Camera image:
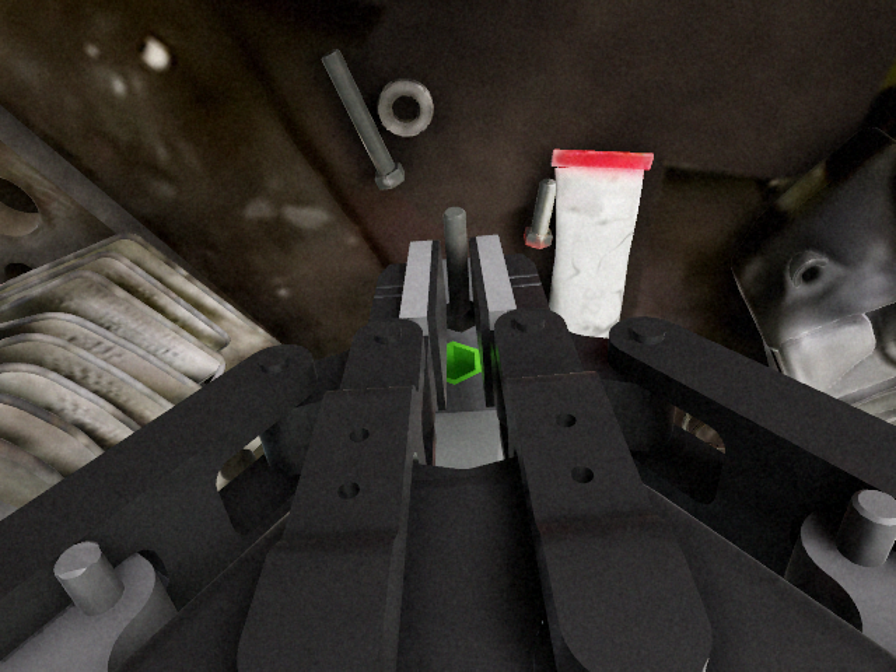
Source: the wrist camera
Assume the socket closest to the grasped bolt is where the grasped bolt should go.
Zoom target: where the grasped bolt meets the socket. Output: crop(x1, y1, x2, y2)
crop(330, 110, 640, 420)
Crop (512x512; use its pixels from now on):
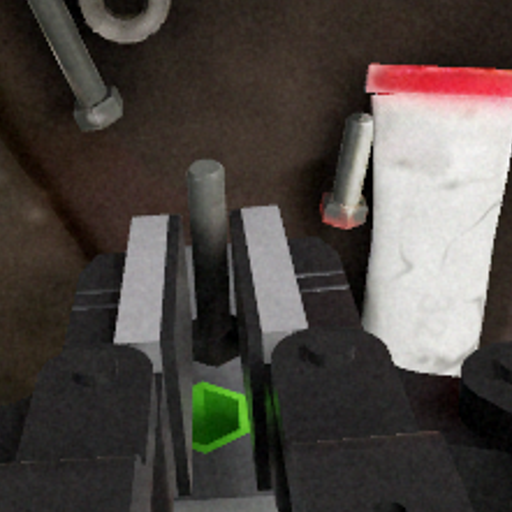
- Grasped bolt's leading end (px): (216, 350)
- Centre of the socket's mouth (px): (204, 416)
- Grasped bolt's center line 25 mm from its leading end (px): (204, 200)
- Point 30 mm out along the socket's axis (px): (194, 271)
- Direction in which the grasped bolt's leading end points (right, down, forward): [0.07, 0.79, 0.61]
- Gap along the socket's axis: 17.8 mm
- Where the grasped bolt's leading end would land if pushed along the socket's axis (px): (220, 432)
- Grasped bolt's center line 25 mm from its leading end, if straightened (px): (208, 210)

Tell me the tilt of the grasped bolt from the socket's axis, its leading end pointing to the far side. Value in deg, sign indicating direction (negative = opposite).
-6

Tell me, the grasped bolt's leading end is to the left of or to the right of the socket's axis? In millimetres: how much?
Right, 2.4 mm

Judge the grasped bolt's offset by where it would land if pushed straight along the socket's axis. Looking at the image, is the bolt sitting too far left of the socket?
No

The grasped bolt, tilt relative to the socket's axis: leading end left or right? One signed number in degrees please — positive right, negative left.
1

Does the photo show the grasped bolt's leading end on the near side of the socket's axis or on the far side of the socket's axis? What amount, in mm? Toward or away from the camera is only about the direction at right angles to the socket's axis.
Near side, 3.9 mm

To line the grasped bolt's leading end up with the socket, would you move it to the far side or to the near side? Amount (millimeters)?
Far side, 3.9 mm
